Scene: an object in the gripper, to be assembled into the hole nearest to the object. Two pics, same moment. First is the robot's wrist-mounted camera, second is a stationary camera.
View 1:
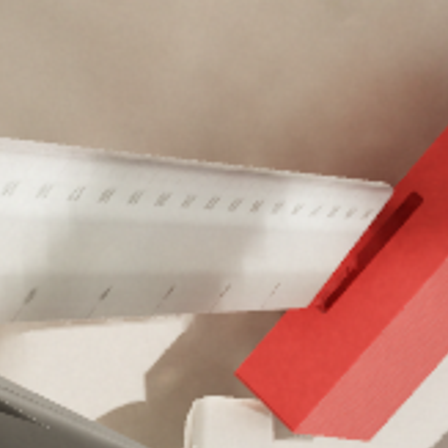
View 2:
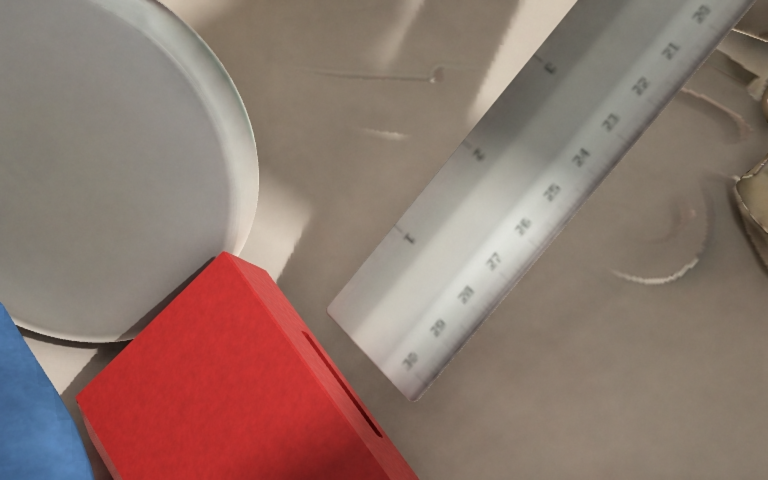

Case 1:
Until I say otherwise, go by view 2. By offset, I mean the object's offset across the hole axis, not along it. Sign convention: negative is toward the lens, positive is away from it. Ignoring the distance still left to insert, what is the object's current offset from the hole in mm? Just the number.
2.1
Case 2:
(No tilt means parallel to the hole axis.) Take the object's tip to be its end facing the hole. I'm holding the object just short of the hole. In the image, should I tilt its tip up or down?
Up
